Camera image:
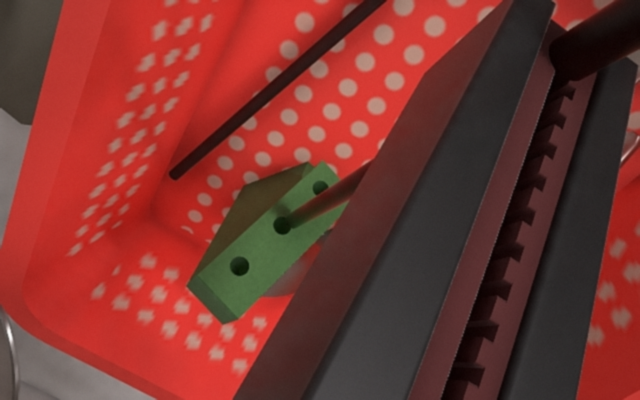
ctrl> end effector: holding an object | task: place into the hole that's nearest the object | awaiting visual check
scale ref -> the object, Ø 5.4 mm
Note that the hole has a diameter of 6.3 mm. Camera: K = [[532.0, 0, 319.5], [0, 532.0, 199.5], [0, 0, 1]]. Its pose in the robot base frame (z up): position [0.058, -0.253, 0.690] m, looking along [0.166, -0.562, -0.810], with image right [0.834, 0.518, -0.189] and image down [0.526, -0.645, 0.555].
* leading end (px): (292, 220)
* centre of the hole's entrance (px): (282, 225)
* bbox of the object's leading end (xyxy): [285, 212, 300, 228]
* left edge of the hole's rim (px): (273, 224)
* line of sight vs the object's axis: 16.2°
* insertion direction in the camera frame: [-0.35, 0.27, 0.90]
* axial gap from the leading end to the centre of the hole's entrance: 2.8 mm
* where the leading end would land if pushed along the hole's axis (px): (290, 222)
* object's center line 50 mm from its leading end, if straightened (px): (352, 174)
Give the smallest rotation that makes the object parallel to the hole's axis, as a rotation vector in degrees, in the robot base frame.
[-7, 0, 0]
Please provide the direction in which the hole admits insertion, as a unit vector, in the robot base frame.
[0.00, -0.86, -0.51]
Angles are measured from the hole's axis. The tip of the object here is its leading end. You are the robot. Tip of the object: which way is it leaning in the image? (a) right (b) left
a
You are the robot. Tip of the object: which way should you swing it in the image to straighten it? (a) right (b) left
b
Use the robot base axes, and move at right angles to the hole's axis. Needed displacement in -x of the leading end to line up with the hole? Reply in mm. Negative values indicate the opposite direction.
2.0
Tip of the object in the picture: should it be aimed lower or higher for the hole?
lower
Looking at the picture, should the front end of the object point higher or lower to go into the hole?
lower
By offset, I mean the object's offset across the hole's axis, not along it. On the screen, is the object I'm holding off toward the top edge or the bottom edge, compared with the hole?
top
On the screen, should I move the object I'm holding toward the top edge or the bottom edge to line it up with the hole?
bottom
